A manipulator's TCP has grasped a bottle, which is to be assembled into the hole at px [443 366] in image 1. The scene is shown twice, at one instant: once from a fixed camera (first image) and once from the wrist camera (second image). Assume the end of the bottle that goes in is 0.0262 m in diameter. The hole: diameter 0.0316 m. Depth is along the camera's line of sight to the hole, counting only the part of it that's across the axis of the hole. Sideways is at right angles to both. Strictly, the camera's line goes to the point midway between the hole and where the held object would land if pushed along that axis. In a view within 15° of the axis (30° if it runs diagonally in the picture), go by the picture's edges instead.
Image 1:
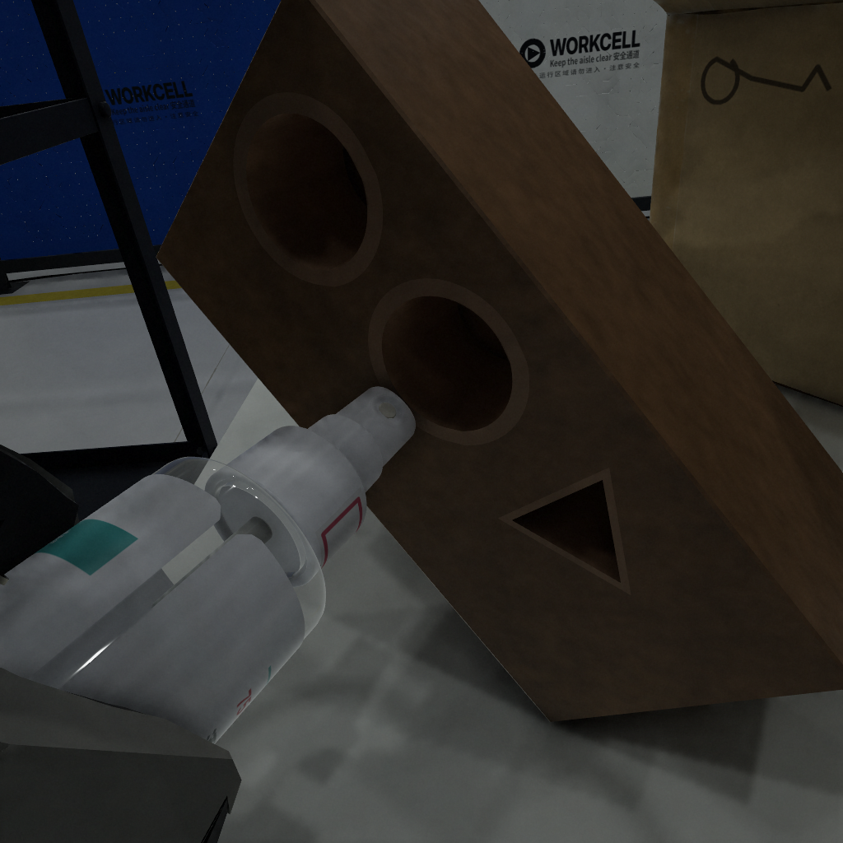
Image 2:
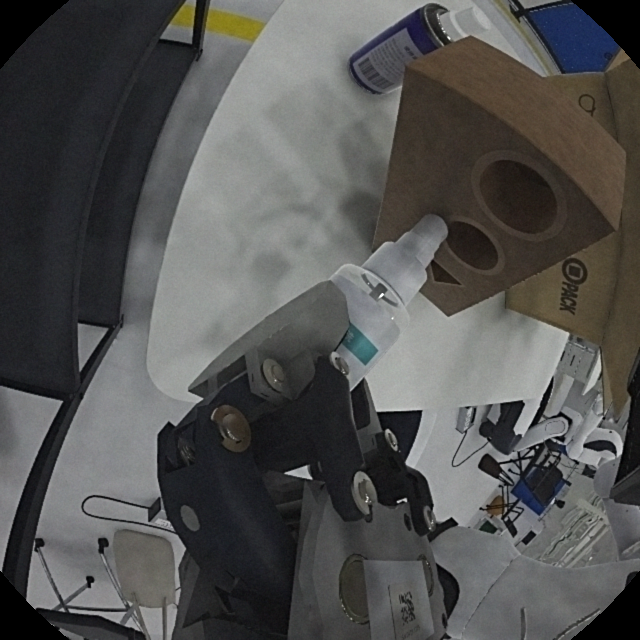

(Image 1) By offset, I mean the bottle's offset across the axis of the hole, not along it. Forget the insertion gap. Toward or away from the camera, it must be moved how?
Toward the camera

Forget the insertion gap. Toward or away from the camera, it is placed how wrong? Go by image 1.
Too far away from the camera

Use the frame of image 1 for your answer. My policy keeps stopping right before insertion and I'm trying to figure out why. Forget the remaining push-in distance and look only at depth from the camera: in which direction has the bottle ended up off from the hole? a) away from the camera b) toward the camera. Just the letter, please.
a
